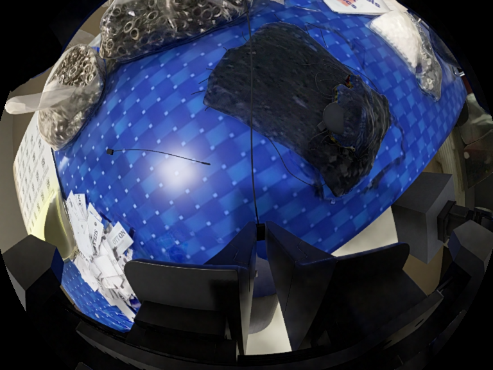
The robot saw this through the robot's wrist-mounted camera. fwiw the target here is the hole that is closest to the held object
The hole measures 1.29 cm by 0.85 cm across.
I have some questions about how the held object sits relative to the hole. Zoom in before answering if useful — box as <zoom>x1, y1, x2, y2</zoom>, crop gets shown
<zoom>180, 170, 300, 290</zoom>
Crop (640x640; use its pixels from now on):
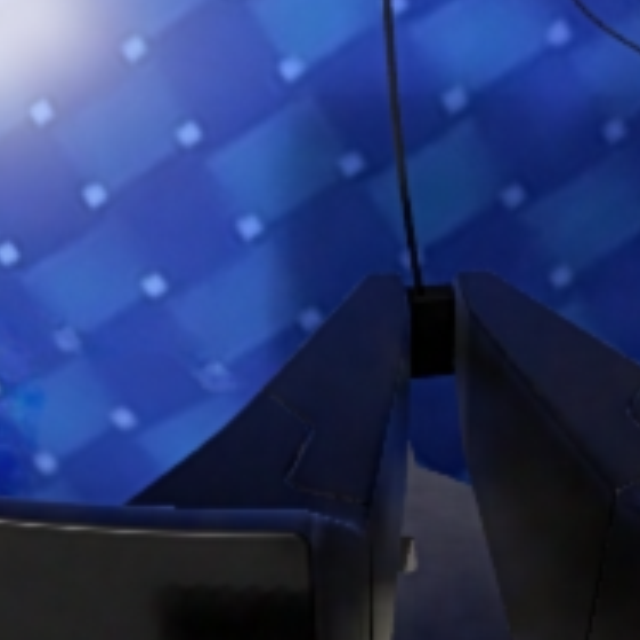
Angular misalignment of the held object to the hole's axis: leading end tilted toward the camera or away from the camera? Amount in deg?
away, 14°
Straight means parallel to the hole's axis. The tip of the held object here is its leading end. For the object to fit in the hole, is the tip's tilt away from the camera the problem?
Yes
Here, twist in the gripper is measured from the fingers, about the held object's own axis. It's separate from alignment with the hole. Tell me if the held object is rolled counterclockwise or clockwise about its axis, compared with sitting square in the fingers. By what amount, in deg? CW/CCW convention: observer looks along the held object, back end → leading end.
counterclockwise, 5°
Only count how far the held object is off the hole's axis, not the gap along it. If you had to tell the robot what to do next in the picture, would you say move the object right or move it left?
I'd say move it left.
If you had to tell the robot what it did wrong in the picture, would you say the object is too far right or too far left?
I'd say it's too far right.
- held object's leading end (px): (427, 371)
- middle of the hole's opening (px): (365, 548)
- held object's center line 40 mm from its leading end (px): (432, 42)
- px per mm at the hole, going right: 7.8
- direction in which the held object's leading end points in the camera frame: [0.02, 0.95, 0.32]
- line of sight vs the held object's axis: 54°
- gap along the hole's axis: 26 mm
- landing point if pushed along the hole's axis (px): (390, 551)
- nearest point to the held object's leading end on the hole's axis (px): (400, 367)
